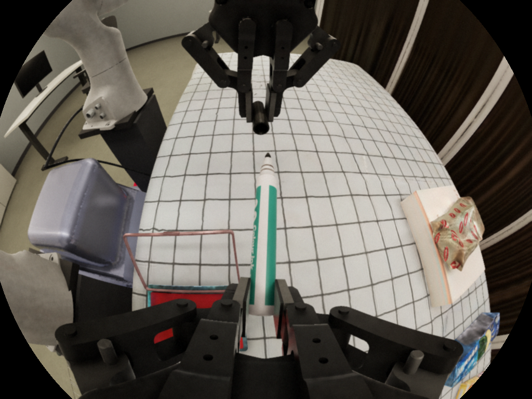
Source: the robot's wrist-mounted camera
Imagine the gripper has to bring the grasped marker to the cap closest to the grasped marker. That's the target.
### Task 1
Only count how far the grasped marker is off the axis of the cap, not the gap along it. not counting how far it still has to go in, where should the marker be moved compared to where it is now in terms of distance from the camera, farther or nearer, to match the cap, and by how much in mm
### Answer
nearer, 8.1 mm

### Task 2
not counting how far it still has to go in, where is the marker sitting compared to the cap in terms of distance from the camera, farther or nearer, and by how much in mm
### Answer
farther, 8.1 mm

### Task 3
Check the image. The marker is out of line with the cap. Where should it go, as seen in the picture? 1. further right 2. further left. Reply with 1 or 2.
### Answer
2

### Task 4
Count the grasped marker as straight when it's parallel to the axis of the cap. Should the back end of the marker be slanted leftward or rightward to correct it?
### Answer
It should be slanted rightward.

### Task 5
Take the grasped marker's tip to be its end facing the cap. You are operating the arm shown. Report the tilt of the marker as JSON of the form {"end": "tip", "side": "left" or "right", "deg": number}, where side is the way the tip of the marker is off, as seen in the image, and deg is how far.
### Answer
{"end": "tip", "side": "right", "deg": 8}
